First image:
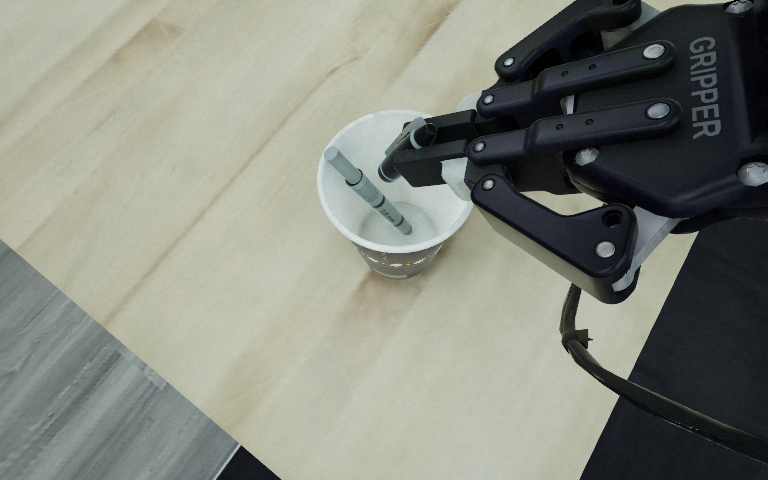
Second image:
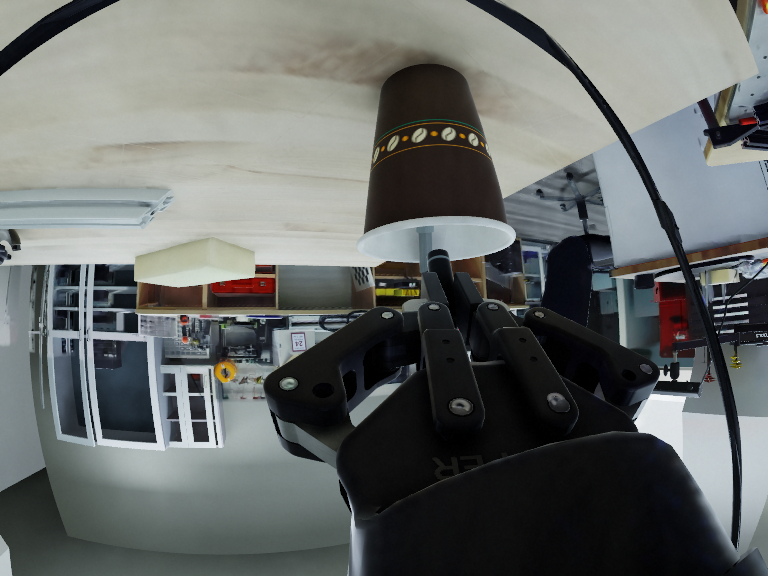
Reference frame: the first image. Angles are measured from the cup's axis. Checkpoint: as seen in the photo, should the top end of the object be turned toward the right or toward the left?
left
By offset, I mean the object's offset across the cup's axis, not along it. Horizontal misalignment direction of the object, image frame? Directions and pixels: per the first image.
left
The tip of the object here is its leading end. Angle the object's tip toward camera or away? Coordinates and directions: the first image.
toward
